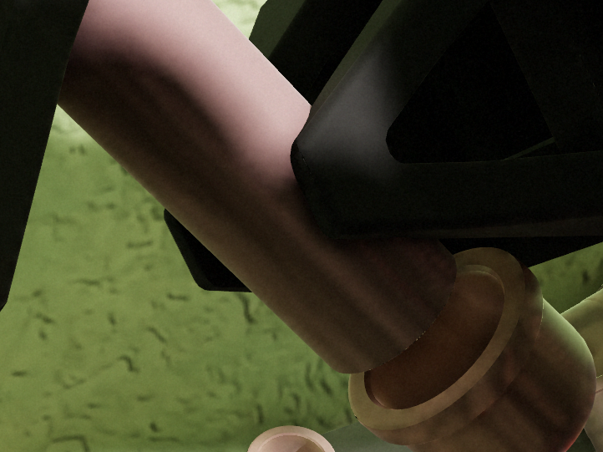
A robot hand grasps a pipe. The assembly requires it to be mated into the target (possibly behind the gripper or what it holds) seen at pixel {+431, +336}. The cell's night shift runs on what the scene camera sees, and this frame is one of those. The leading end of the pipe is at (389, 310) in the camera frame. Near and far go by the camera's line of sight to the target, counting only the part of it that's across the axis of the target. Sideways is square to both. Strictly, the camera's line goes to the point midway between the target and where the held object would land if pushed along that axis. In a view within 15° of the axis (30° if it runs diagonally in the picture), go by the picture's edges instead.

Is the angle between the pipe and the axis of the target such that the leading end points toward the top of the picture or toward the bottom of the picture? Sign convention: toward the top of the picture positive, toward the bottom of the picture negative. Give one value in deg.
-4
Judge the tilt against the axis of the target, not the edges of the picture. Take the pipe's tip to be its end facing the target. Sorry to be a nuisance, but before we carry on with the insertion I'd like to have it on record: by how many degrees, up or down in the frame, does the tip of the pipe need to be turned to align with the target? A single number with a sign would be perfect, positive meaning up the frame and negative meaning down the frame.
+4°
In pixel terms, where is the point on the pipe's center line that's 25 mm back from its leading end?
(288, 208)
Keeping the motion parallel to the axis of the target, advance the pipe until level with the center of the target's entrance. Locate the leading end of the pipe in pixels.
(430, 345)
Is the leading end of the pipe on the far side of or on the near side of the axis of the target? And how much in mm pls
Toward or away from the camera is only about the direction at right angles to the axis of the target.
1 mm to the near side
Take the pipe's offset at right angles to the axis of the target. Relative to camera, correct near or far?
Far
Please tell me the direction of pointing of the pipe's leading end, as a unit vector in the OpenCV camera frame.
[0.70, 0.61, 0.38]
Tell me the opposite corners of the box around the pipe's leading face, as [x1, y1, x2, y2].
[326, 248, 457, 375]
